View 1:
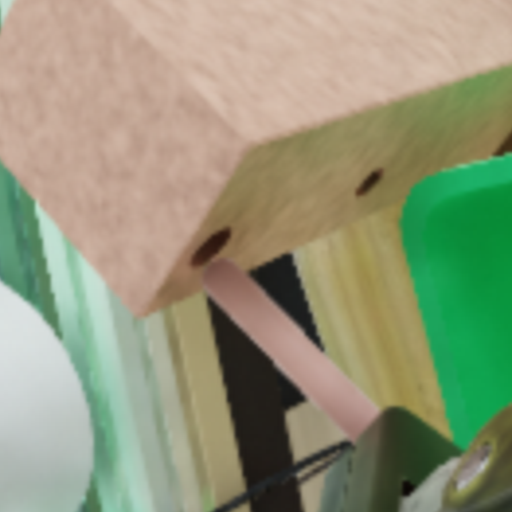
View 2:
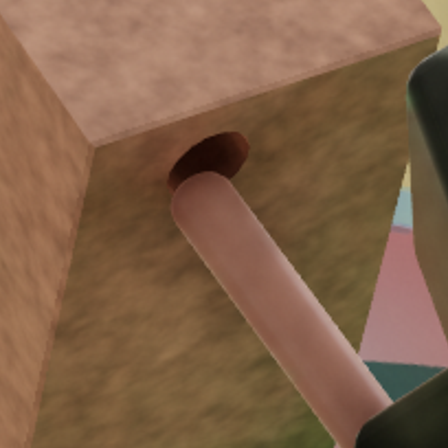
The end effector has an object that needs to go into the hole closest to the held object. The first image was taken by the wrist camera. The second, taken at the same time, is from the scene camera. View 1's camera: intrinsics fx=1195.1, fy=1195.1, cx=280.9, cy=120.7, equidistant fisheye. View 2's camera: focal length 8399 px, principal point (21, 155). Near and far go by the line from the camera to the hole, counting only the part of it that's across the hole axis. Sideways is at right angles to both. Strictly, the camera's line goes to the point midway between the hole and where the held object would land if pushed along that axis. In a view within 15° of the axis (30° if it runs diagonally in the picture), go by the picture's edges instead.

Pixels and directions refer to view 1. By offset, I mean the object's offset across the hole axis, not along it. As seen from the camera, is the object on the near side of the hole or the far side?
far
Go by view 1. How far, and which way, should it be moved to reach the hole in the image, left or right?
2 mm right
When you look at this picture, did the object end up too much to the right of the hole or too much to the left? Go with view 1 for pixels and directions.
left
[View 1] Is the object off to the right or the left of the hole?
It's off to the left.
